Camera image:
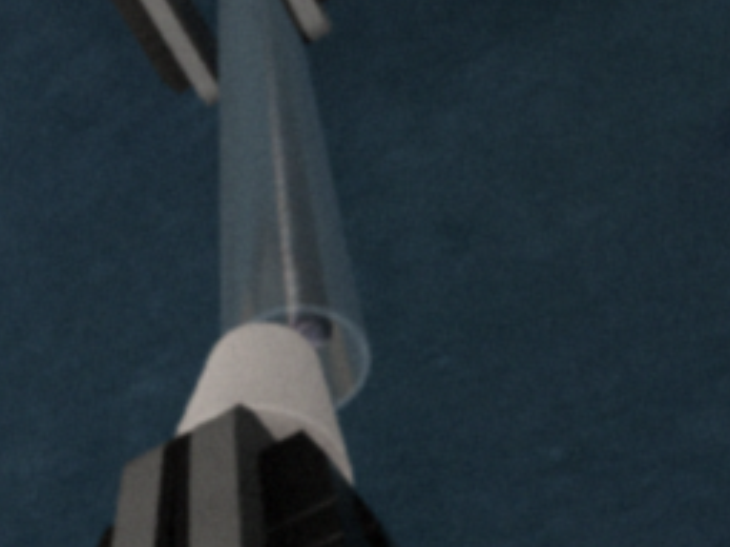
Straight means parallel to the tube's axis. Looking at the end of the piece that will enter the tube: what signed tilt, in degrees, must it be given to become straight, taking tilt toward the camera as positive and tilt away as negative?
10°
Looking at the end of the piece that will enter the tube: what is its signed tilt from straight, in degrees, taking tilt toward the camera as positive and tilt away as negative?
-10°
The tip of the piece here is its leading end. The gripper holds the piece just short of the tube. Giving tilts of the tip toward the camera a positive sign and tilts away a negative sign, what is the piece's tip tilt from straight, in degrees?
-10°
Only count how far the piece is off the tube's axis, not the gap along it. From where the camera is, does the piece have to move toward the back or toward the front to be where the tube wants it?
back
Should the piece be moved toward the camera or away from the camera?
away from the camera
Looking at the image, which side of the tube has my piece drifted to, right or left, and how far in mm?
Left, 4 mm
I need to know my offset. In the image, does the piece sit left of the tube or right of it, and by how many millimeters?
Left of it, 4 mm
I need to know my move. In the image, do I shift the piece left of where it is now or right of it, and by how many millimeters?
Right of it, 4 mm
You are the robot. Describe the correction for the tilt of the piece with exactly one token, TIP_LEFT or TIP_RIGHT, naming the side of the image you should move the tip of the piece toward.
TIP_LEFT
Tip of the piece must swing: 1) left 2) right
1
